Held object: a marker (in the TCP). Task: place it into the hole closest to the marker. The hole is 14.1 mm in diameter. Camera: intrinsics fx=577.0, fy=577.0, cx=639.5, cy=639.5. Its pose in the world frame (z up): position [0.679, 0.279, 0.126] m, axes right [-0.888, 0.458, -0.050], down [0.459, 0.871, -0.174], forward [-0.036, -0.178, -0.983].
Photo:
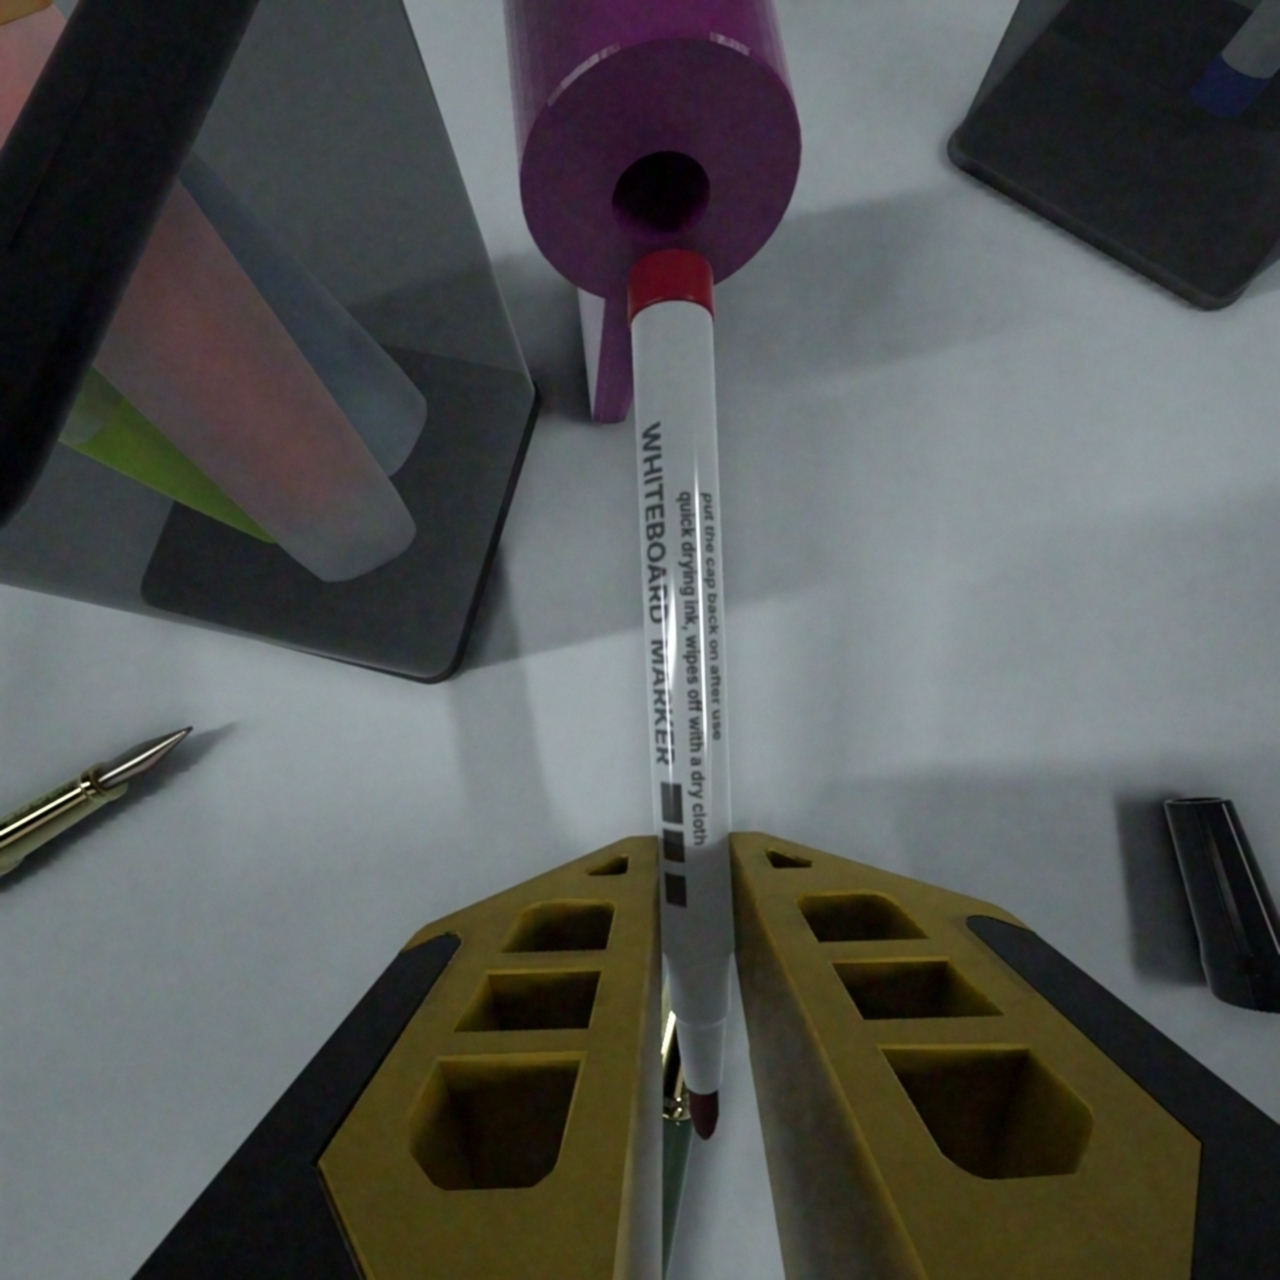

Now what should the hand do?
Tilt the marker's rear end 5.8° to the right and 9.2° toward the viewer, pivoting on its leading end. Shift the marker 7.1 mm toward the viewer. Then slide it straight in.
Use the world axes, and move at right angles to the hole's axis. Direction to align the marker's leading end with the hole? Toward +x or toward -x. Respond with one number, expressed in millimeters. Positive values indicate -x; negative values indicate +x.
-0.5
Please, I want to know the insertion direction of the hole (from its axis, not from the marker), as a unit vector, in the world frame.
[-0.35, -0.94, 0.00]
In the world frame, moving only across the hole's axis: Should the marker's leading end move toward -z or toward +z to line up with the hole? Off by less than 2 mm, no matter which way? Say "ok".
+z
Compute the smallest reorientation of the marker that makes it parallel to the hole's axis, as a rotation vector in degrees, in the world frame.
[9, -3, 5]
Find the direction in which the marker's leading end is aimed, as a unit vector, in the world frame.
[-0.42, -0.89, 0.17]
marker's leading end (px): [669, 276]
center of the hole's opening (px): [660, 201]
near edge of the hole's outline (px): [653, 152]
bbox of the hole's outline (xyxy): [611, 150, 710, 243]
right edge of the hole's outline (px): [710, 188]
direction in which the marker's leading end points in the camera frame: [-0.04, -1.00, 0.01]
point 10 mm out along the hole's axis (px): [669, 261]
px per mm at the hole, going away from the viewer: 6.4
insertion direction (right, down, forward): [-0.12, -0.98, 0.18]
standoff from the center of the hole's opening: 6.0 mm
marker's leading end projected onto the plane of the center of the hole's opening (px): [664, 243]
